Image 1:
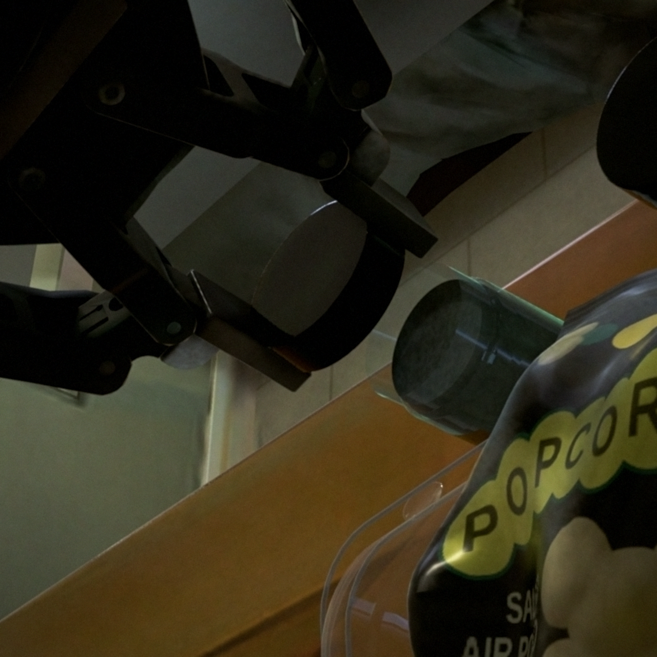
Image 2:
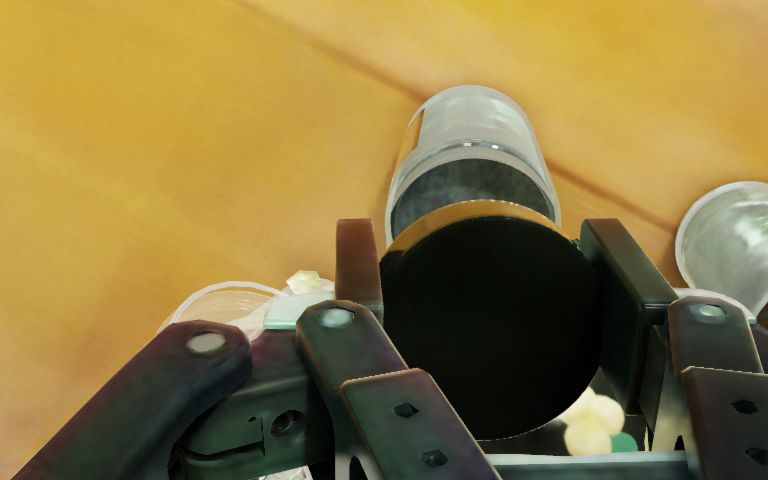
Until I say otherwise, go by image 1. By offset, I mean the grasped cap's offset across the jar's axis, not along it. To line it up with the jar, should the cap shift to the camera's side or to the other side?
the other side

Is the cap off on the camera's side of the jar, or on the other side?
the camera's side

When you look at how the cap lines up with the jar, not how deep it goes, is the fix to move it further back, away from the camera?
Yes

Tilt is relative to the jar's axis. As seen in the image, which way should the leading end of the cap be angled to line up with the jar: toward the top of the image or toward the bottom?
top

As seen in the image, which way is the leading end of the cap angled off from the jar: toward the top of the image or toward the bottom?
bottom

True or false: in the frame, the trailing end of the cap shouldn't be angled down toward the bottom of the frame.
False
